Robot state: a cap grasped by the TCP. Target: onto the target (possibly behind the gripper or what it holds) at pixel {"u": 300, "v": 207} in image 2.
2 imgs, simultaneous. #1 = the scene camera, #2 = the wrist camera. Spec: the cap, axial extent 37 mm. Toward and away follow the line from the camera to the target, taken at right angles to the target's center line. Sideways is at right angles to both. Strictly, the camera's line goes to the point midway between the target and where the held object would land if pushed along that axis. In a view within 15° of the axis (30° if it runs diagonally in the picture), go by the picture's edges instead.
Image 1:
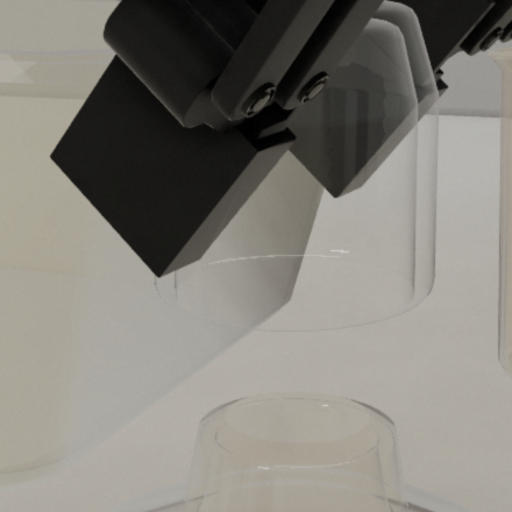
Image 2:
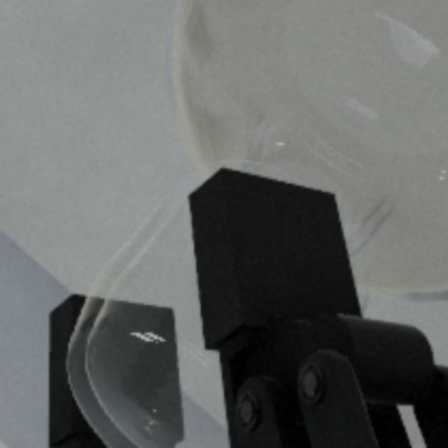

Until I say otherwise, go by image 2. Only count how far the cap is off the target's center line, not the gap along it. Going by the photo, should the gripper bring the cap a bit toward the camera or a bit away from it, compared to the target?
A bit away from the camera, 2.1 mm.

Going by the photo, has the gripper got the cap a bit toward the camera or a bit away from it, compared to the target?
A bit toward the camera, 2.1 mm.

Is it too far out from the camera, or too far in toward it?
Too far in toward the camera, 2.1 mm.
